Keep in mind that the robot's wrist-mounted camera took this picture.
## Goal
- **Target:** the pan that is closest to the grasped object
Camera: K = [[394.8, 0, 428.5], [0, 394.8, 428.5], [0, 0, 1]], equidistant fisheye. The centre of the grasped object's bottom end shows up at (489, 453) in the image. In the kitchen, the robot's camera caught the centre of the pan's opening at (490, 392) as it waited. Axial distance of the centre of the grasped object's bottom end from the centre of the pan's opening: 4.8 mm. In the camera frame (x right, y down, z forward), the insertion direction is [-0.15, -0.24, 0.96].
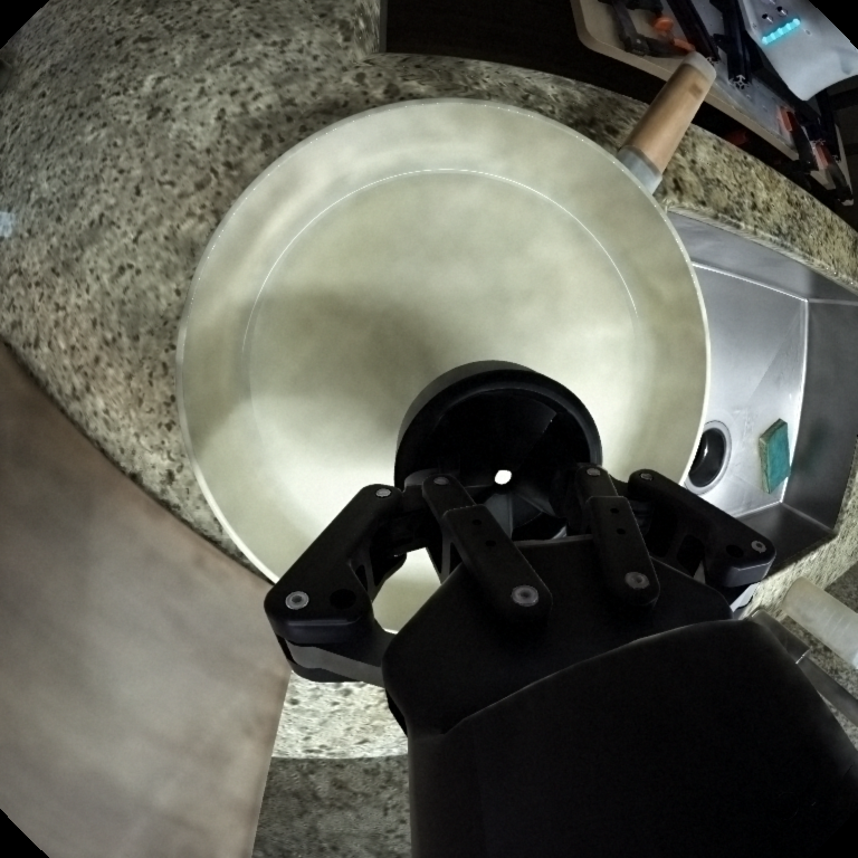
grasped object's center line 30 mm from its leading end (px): (504, 480)

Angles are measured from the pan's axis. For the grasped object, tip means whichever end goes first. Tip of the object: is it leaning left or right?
Right.

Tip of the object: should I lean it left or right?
Left.

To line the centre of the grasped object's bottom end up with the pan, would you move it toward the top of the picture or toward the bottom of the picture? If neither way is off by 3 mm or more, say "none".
up
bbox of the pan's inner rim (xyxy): [184, 105, 706, 634]

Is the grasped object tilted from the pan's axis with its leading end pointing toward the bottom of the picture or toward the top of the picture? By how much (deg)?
up, 2.2°
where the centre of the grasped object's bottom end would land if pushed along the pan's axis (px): (486, 450)
